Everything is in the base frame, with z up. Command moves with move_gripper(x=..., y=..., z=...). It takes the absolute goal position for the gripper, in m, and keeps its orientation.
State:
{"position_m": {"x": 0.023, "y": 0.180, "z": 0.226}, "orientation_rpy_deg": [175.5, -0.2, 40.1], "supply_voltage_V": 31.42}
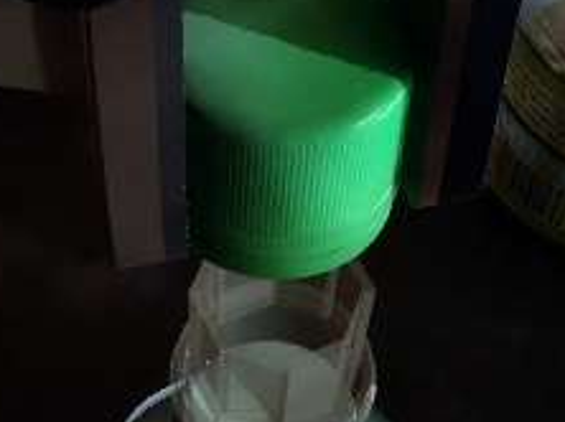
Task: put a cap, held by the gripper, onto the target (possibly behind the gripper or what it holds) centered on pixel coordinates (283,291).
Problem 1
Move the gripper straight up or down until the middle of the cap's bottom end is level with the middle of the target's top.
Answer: move_gripper(x=0.023, y=0.180, z=0.213)
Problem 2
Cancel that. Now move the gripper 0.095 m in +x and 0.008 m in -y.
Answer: move_gripper(x=0.118, y=0.172, z=0.226)
